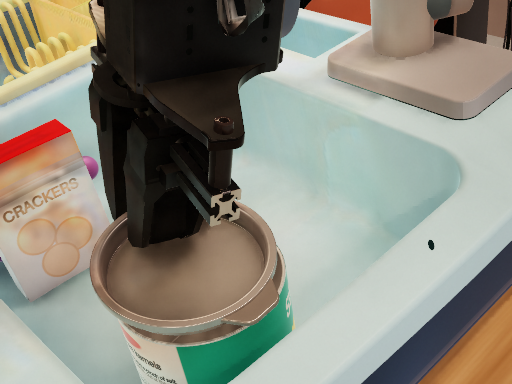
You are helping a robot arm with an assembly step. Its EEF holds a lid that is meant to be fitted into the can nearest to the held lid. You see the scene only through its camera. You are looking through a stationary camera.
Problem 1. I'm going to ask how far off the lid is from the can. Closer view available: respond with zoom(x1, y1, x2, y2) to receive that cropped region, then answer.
zoom(50, 94, 340, 384)
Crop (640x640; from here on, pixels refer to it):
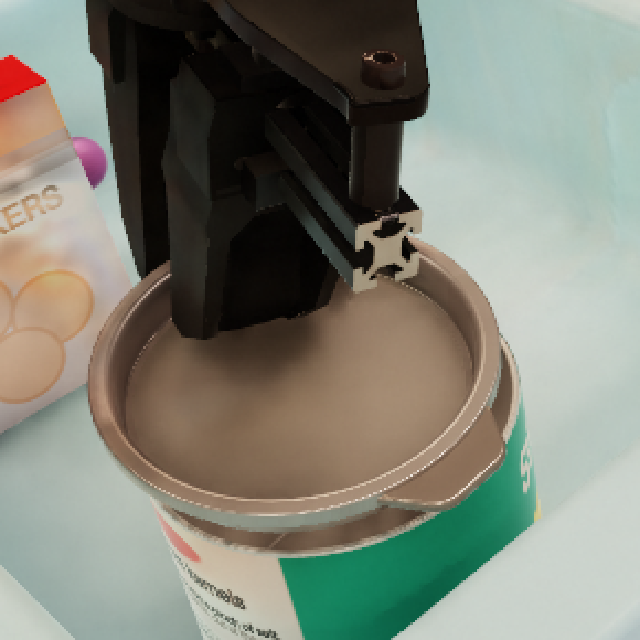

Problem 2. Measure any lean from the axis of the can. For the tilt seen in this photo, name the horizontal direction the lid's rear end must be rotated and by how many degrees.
Left, 5°

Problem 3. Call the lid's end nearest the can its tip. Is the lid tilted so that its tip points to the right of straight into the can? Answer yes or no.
no

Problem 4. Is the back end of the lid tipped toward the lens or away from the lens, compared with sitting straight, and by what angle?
Toward the lens, 4°

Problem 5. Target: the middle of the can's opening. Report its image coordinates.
[327, 403]

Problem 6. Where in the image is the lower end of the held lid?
[300, 391]

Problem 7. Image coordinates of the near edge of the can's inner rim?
[365, 538]

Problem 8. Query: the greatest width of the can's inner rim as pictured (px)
374

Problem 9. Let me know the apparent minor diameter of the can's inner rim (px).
253

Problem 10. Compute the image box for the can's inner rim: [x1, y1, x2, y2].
[146, 284, 512, 548]

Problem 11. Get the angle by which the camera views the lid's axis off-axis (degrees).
44

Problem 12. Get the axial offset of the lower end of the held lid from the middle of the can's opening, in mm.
4

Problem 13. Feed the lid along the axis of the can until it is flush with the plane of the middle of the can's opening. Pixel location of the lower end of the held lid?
[305, 408]
